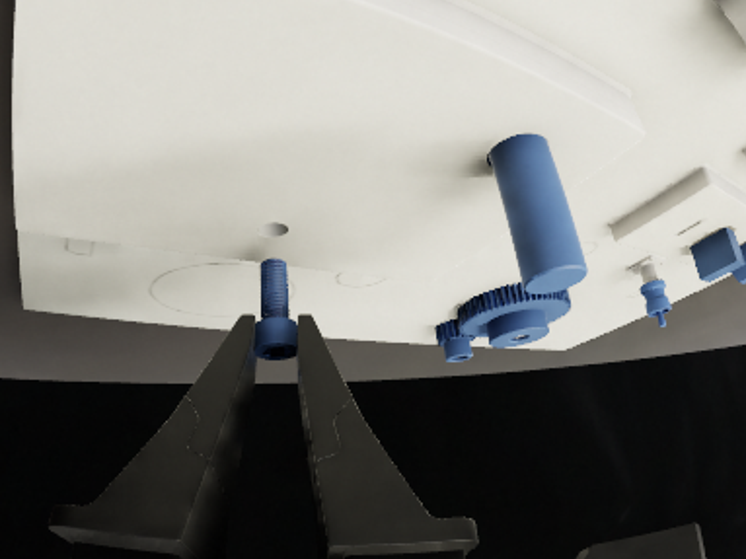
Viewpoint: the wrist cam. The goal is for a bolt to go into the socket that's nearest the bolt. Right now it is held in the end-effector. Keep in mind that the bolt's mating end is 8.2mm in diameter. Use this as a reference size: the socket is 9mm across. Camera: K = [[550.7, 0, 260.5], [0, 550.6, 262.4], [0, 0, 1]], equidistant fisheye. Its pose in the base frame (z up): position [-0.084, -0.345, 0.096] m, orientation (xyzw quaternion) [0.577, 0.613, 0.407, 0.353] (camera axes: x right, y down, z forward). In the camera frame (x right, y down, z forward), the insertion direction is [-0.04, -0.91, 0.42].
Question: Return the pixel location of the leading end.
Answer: (273, 265)
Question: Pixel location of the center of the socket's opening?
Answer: (273, 230)
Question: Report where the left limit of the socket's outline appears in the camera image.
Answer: (257, 231)
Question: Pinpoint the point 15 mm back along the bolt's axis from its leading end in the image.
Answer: (275, 309)
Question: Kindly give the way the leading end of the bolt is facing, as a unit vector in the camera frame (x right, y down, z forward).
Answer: [-0.02, -0.85, 0.53]
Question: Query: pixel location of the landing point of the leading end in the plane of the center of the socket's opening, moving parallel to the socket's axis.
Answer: (272, 242)
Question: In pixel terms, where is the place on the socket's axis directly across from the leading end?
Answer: (274, 254)
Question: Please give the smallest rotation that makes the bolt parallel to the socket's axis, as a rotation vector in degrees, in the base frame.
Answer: [-2, 7, 0]
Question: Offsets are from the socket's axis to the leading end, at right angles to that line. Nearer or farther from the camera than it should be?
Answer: farther
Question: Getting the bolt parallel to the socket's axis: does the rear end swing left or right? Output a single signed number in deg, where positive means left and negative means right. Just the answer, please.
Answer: -1
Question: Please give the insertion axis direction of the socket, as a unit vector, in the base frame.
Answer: [0.00, 0.00, -1.00]
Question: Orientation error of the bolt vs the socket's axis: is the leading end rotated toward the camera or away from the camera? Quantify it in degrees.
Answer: 7° away
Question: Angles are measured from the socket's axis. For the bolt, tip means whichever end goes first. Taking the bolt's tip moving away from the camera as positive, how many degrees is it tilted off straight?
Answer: 7°
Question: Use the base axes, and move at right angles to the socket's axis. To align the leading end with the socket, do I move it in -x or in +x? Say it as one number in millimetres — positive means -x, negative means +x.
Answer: 8
